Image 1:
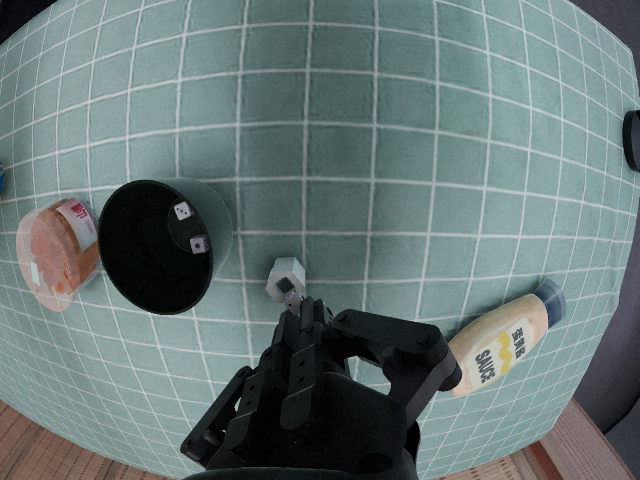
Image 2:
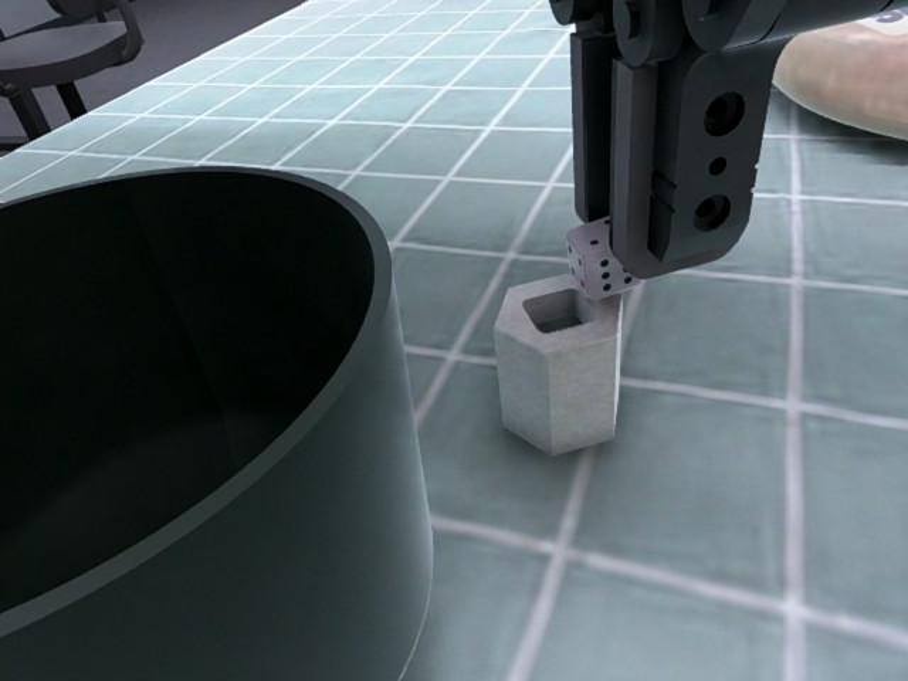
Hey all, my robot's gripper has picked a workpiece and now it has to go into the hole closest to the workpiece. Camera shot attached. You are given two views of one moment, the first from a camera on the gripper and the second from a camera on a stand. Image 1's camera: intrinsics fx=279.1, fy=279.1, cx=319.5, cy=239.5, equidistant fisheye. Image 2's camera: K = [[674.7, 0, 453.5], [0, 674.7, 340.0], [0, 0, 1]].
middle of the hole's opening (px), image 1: (284, 287)
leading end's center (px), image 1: (297, 299)
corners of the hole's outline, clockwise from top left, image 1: (271, 285), (286, 275), (297, 289), (282, 298)
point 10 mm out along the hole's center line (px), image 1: (283, 294)
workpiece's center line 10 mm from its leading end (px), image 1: (295, 305)
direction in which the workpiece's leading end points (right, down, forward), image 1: [0.03, -0.19, 0.98]
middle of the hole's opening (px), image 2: (558, 310)
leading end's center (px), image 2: (606, 281)
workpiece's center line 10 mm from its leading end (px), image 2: (602, 238)
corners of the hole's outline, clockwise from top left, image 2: (519, 301), (575, 286), (601, 319), (540, 335)
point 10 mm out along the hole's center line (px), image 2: (557, 266)
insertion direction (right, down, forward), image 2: [0.12, 0.78, 0.61]
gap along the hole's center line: 2.2 mm
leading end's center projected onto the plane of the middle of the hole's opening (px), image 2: (606, 290)
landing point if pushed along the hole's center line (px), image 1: (297, 297)
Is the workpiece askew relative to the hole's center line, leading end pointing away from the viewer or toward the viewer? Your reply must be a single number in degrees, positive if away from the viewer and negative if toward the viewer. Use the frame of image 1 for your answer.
5
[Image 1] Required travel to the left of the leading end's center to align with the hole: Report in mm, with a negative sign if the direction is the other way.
9.4
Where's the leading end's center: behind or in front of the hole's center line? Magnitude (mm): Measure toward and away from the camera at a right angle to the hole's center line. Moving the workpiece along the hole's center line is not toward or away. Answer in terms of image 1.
behind, 6.2 mm
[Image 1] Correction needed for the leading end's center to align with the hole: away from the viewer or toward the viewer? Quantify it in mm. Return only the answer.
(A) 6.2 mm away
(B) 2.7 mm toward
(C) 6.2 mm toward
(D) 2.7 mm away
C
